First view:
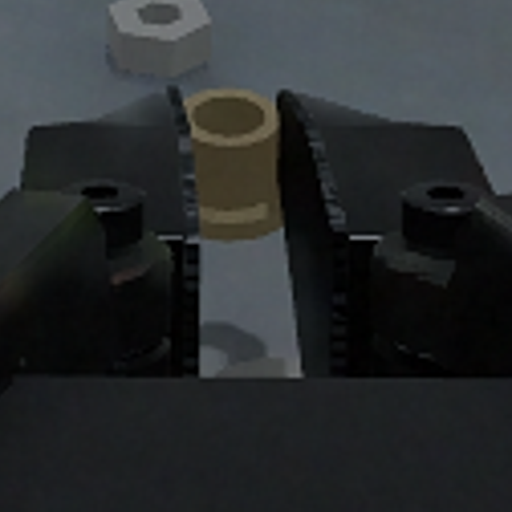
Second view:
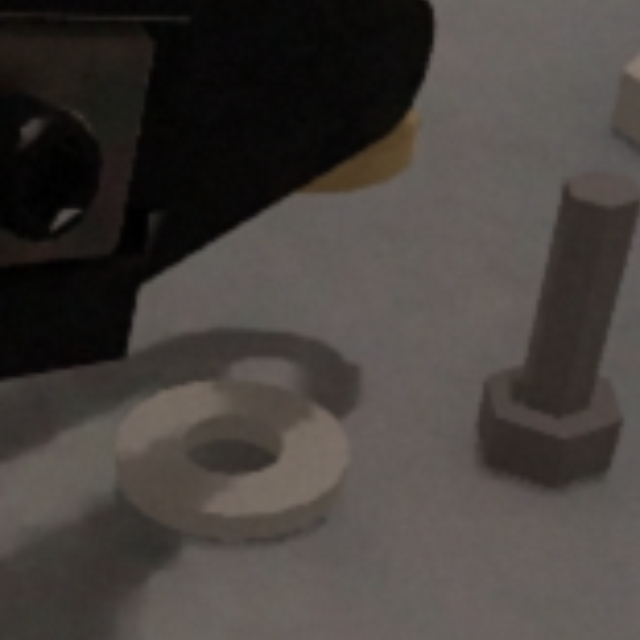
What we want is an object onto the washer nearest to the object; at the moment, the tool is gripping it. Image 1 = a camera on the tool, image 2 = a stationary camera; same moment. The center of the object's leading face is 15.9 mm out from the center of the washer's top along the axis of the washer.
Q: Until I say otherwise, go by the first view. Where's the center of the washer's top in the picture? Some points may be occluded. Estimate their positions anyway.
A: [278, 412]
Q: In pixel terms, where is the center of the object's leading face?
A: [226, 198]
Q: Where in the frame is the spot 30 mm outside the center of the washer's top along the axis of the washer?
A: [290, 131]
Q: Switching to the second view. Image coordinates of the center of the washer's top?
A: [232, 444]
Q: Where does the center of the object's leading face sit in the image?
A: [308, 143]
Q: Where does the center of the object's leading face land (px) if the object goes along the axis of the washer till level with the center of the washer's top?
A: [289, 358]
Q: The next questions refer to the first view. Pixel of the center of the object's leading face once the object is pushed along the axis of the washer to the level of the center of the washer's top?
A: [221, 339]
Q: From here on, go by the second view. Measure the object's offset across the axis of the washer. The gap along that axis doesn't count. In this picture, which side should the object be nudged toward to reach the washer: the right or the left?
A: It should be nudged toward the left.
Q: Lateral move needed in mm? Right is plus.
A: -3.5 mm
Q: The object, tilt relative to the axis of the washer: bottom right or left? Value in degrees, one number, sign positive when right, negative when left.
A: 0.9
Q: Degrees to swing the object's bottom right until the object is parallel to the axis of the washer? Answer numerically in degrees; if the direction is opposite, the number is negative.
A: -0.9
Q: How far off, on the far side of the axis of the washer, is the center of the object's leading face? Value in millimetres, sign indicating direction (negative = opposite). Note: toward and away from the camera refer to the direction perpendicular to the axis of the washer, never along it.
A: 11.3
